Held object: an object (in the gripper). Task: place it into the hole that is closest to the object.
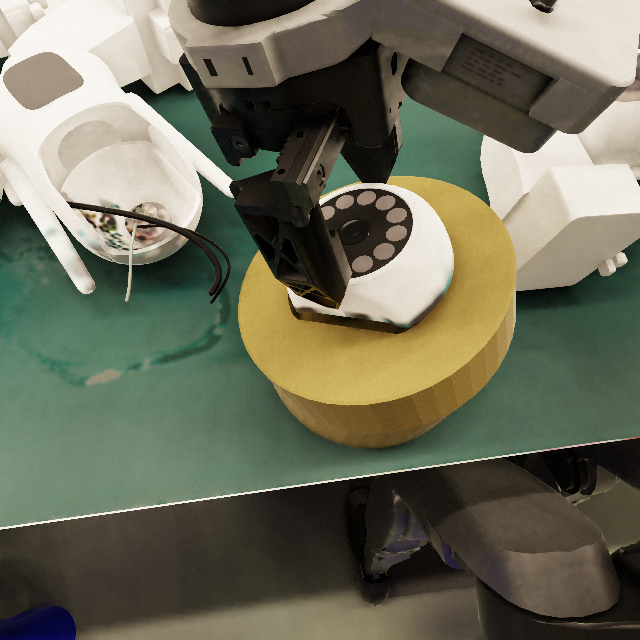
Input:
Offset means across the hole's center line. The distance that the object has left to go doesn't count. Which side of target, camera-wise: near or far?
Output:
Near.
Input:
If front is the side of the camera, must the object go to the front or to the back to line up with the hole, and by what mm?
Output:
To the back, 2 mm.
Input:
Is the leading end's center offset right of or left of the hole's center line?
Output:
right
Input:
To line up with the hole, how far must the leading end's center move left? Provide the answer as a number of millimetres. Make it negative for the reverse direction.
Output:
2
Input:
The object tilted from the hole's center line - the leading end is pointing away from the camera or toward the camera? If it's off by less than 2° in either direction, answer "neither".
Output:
neither
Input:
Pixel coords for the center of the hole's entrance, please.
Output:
(365, 273)
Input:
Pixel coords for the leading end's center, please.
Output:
(368, 270)
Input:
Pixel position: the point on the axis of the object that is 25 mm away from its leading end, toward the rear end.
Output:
(355, 237)
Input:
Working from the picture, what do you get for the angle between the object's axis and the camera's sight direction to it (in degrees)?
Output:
41°
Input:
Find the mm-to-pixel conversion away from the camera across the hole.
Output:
1.5
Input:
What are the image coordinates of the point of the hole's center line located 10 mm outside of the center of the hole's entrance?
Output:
(360, 261)
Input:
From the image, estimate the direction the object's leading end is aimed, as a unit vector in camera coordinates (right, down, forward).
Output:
[0.32, 0.52, 0.79]
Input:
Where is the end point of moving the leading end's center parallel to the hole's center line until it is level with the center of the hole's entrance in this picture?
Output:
(370, 274)
